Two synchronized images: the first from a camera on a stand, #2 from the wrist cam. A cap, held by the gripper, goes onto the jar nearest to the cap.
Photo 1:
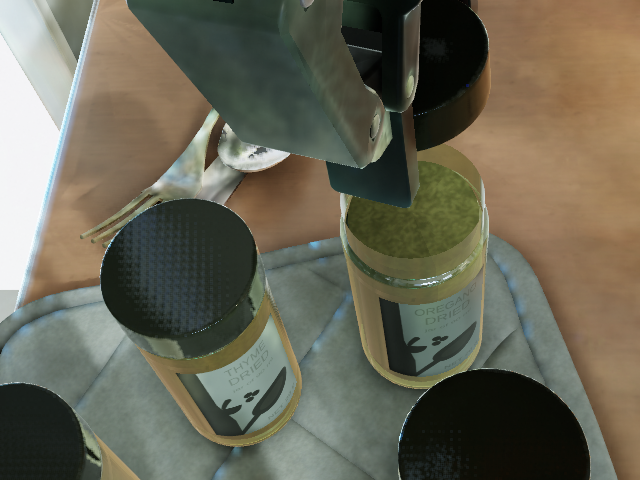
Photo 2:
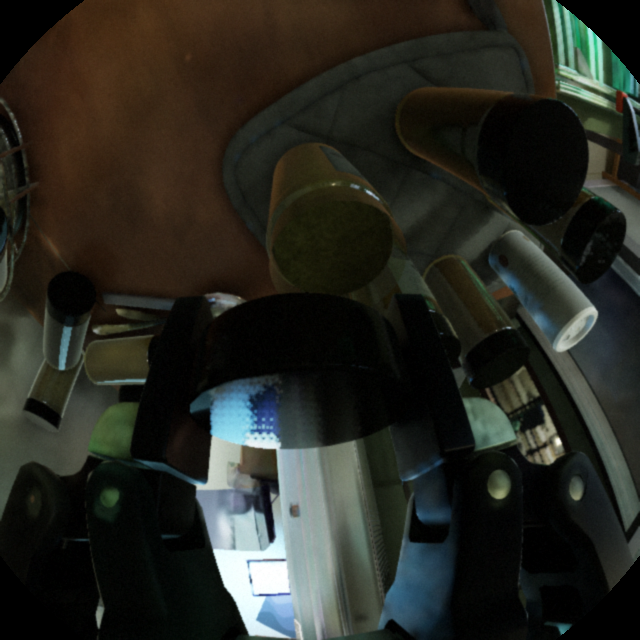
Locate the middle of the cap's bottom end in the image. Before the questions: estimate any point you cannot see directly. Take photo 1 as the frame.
(404, 87)

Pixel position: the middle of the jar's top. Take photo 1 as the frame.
(412, 213)

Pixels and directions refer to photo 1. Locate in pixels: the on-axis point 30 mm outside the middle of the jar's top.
(408, 149)

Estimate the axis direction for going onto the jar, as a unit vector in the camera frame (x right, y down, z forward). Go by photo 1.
[0.12, 0.52, 0.84]

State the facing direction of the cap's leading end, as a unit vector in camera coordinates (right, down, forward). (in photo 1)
[0.18, 0.55, 0.82]

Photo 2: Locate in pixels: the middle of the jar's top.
(335, 250)

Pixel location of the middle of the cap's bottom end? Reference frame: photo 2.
(298, 364)

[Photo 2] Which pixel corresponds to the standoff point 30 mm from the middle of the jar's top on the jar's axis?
(355, 319)

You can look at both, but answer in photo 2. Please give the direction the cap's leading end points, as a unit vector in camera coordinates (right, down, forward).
[-0.10, -0.76, 0.64]

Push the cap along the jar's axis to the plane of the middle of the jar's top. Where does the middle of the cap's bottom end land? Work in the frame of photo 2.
(292, 266)

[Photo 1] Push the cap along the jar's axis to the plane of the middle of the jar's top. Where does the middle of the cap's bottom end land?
(410, 172)

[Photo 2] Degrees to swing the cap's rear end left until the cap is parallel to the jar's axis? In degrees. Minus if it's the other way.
-1

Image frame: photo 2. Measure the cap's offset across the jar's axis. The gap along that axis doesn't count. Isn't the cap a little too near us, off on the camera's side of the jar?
No

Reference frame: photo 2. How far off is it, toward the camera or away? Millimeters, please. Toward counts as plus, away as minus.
-3.2 mm

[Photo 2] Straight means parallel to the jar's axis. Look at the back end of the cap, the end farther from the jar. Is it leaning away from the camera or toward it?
Away

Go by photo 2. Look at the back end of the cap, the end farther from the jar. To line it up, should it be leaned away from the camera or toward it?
Toward it

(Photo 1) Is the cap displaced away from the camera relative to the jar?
Yes

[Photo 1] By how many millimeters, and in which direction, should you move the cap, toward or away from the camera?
14.5 mm toward the camera
